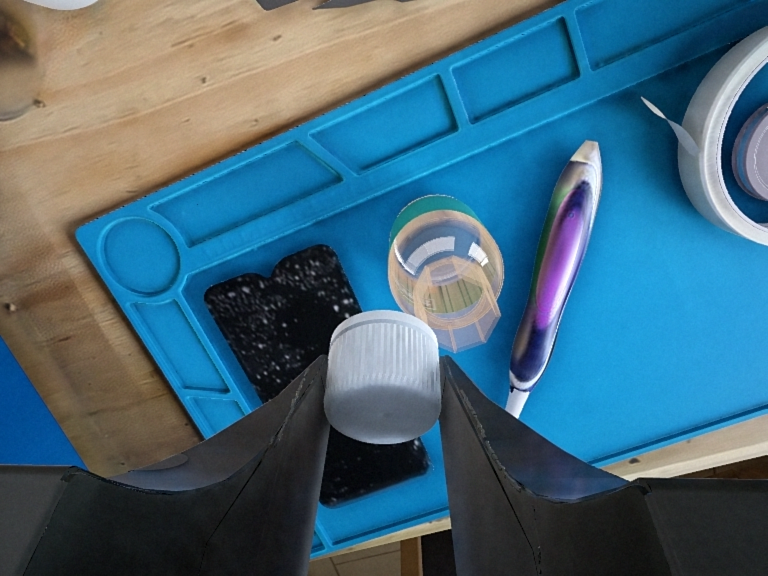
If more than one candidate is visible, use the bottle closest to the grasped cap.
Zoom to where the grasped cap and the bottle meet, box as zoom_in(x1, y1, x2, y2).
zoom_in(250, 190, 590, 530)
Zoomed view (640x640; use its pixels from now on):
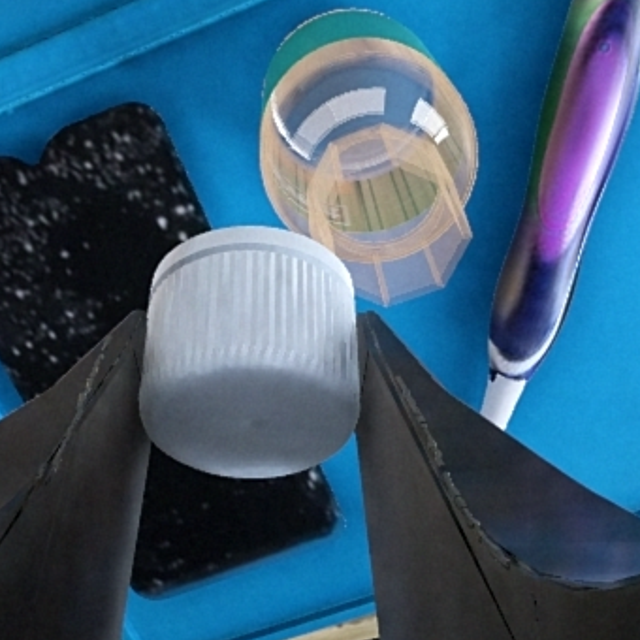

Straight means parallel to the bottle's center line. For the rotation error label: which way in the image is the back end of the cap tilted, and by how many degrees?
Left, 3°

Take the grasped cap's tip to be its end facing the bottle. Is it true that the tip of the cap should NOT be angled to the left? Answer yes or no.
no

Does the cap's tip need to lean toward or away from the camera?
It needs to lean away from the camera.

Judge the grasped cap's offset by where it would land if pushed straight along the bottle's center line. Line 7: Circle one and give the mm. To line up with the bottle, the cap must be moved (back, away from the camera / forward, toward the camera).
Forward, toward the camera, 3.6 mm

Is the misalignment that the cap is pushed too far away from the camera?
Yes

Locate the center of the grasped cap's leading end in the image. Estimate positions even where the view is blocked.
[252, 295]

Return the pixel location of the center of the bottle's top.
[391, 234]

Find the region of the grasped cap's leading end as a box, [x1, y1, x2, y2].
[152, 225, 353, 355]

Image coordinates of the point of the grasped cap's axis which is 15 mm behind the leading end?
[250, 374]

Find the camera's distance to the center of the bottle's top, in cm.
15.7 cm

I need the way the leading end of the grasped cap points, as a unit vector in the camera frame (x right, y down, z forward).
[0.02, -0.69, 0.72]

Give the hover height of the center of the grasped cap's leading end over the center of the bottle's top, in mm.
9.8

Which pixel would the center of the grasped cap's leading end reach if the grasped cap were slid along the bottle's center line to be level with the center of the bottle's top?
[253, 269]

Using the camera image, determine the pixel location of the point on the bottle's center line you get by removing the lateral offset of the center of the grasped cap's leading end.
[398, 258]
